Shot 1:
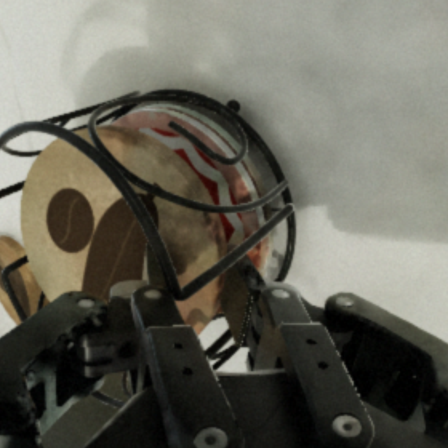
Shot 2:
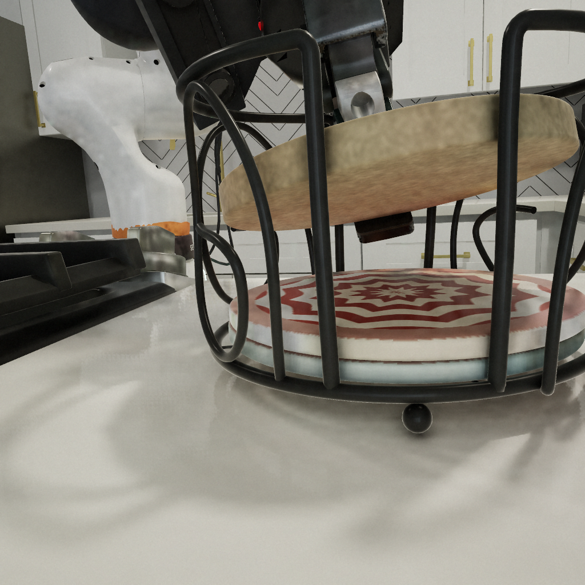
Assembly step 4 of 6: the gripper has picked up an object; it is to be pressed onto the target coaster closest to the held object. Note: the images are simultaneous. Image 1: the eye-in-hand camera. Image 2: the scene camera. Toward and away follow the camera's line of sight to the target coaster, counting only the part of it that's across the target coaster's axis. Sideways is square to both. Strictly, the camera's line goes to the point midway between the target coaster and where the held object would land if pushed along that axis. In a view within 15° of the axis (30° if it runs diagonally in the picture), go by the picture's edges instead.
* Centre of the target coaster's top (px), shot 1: [163, 220]
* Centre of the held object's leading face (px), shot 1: [118, 243]
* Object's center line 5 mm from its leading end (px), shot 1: [111, 247]
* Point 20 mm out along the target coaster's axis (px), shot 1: [133, 238]
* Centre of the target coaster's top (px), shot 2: [397, 292]
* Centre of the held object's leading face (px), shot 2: [391, 196]
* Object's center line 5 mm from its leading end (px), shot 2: [388, 179]
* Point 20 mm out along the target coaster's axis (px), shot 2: [396, 225]
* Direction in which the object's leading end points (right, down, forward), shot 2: [0.17, 0.98, 0.00]
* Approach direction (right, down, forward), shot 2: [0.05, 0.98, 0.18]
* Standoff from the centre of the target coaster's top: 28.7 mm
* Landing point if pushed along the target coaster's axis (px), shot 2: [393, 292]
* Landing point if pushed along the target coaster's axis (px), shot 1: [162, 217]

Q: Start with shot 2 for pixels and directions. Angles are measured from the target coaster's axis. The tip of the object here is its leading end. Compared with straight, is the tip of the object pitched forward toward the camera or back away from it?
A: The tip is pitched forward toward the camera.

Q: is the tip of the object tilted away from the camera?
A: no

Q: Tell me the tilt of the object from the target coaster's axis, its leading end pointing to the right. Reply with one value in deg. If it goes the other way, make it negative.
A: 9

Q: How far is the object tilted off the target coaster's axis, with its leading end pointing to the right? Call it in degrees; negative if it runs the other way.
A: 9
